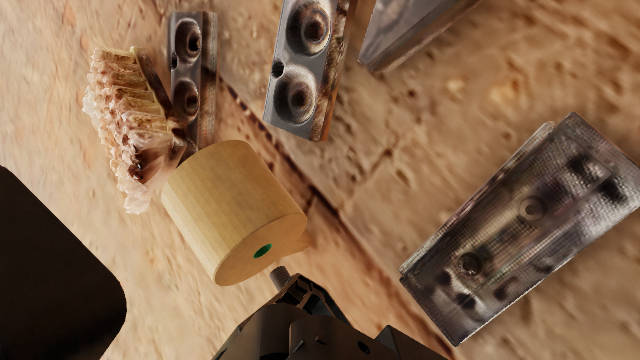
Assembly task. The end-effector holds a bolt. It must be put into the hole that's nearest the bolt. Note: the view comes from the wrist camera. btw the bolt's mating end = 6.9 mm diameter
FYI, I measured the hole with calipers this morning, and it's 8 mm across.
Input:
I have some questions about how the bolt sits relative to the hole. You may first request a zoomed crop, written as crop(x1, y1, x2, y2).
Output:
crop(230, 200, 330, 300)
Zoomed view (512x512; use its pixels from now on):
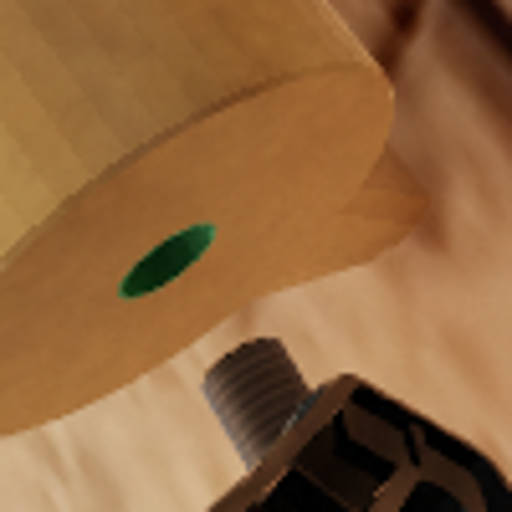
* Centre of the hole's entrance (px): (168, 261)
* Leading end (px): (237, 358)
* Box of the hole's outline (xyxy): [122, 225, 212, 296]
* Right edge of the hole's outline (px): (212, 228)
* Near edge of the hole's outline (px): (157, 246)
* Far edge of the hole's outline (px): (178, 275)
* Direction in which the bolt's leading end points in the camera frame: [-0.53, -0.76, 0.38]
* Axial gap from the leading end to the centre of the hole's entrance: 8.1 mm
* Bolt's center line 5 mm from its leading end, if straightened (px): (276, 412)
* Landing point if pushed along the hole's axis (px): (175, 273)
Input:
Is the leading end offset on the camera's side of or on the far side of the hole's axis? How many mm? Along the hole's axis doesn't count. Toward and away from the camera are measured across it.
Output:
Far side, 3.4 mm
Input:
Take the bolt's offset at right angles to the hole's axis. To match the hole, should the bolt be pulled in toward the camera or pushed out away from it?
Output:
Pulled in
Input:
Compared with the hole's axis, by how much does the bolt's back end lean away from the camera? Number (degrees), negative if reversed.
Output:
0
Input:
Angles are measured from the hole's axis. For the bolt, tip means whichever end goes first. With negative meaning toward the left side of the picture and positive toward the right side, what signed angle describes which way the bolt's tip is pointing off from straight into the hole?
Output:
+5°
